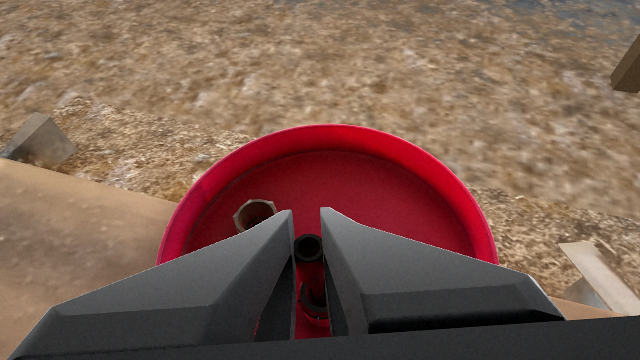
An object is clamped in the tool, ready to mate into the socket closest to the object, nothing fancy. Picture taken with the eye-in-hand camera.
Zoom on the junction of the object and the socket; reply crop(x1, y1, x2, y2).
crop(260, 230, 370, 340)
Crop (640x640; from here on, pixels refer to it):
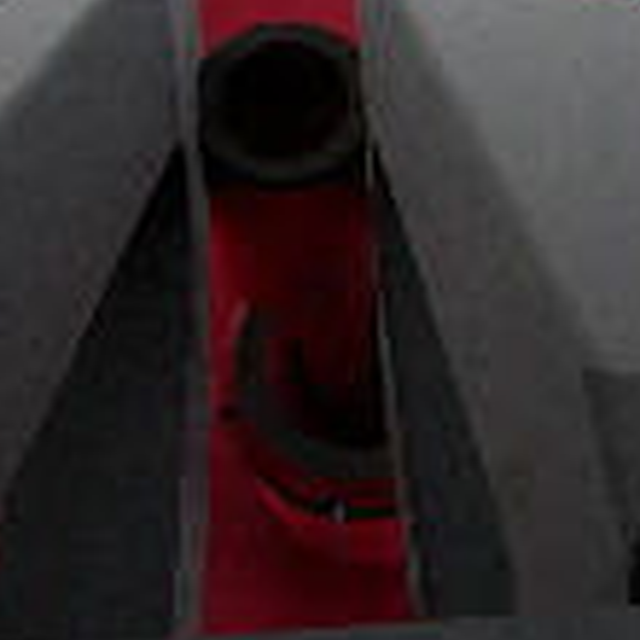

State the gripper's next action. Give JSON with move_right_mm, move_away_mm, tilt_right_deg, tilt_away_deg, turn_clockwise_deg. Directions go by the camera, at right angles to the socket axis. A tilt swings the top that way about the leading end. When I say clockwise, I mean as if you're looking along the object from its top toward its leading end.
{"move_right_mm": 2.3, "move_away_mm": -4.5, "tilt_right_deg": 0, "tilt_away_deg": -3, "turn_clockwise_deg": 0}

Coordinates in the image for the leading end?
(299,240)

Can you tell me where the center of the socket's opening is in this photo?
(356,356)

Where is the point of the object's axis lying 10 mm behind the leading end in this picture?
(288,149)

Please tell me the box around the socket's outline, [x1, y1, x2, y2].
[264, 268, 448, 447]

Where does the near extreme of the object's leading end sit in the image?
(309,323)

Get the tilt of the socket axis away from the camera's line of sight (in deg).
20

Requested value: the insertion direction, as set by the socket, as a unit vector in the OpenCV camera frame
[0.04, 0.59, 0.81]

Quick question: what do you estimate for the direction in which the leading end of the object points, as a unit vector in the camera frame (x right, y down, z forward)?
[0.04, 0.64, 0.77]

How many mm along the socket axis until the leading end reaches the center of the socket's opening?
6.3 mm

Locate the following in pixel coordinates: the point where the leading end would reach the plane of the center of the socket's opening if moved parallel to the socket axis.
(306,285)

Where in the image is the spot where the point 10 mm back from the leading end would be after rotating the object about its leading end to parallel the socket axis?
(288,160)
